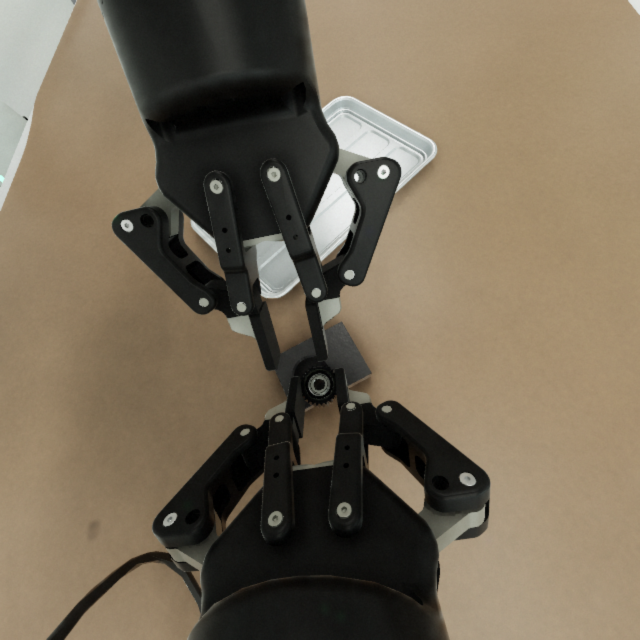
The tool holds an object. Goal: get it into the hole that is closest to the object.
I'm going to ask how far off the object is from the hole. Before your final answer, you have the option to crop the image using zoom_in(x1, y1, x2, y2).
zoom_in(230, 330, 360, 460)
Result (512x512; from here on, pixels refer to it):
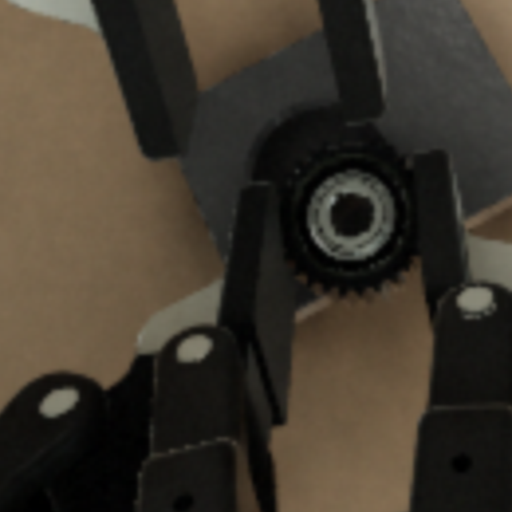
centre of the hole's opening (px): [318, 173]
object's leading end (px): [360, 227]
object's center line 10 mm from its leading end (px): [352, 216]
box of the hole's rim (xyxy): [244, 99, 392, 249]
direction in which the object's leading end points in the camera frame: [0.15, 0.41, 0.90]
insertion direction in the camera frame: [0.12, 0.34, 0.93]
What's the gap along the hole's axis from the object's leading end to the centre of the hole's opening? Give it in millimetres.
Unclear when looking along the axis: about 0 to 24 mm. A side view would settle it.
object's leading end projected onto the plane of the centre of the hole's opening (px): [368, 235]
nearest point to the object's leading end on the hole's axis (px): [307, 161]
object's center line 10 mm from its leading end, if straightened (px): [354, 220]
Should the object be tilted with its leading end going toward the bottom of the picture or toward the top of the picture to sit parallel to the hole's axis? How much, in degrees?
5° up
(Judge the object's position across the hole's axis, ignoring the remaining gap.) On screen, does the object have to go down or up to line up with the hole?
Up
